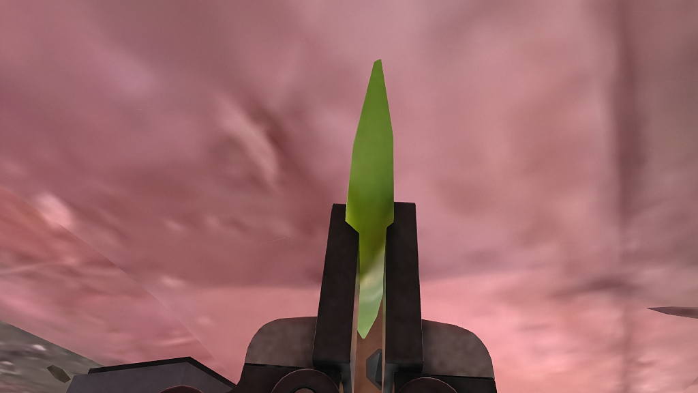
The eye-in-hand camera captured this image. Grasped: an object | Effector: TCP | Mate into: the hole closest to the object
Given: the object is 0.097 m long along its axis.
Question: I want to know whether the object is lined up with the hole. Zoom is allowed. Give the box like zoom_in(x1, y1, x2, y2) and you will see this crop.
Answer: zoom_in(270, 223, 440, 393)
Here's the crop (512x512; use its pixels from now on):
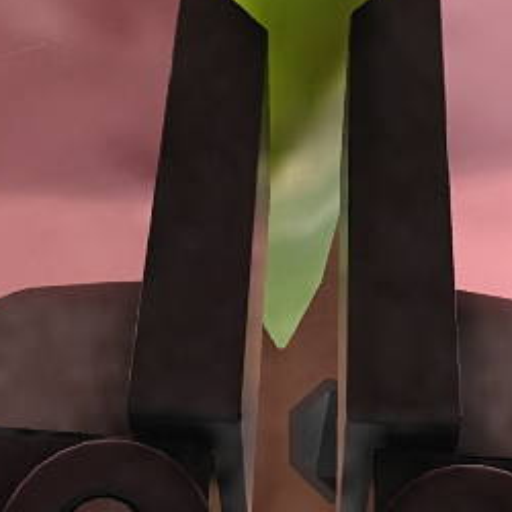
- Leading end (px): (280, 345)
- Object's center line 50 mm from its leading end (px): (294, 55)
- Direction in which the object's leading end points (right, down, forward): [0.00, 0.69, 0.72]
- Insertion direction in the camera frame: [-0.02, 0.67, 0.74]
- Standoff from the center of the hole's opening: 17 mm
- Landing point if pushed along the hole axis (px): (274, 407)
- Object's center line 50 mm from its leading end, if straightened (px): (307, 71)

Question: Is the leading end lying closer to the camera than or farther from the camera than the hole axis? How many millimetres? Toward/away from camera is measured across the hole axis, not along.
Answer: Farther, 2 mm

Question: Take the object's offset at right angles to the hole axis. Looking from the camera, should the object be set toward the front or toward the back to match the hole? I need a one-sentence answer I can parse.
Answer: It should be set toward the front.

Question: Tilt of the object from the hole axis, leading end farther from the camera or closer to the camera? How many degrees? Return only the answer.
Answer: Closer, 2 degrees
